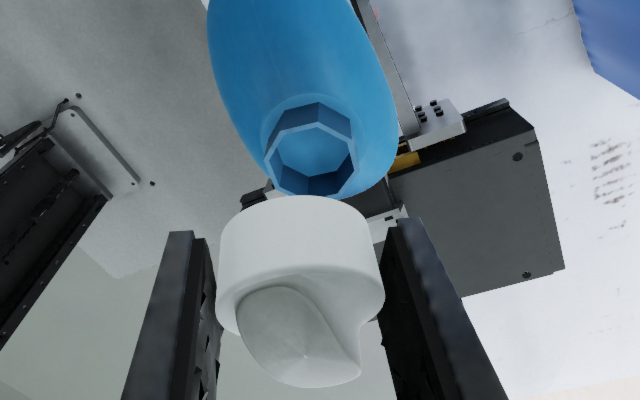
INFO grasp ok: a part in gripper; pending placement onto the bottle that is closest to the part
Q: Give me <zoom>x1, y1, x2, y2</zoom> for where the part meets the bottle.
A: <zoom>120, 30, 490, 400</zoom>
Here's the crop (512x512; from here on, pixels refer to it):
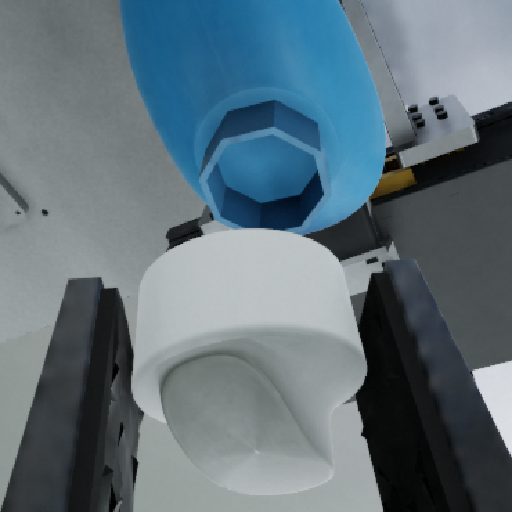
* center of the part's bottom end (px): [243, 293]
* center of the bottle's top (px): [265, 187]
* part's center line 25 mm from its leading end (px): [257, 457]
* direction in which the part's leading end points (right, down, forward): [-0.11, -0.78, 0.62]
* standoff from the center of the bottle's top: 31.6 mm
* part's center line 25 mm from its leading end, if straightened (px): [230, 434]
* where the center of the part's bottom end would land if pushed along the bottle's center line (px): [253, 185]

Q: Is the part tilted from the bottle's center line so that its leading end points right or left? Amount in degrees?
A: left, 8 degrees

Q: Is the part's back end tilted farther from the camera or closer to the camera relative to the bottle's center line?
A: farther

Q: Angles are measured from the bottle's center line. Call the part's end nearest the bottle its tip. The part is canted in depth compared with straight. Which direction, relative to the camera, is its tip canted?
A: Toward the camera

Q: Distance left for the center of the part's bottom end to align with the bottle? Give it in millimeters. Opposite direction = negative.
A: -2.4

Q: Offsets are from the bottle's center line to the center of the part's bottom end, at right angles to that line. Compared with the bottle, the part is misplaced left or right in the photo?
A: Left
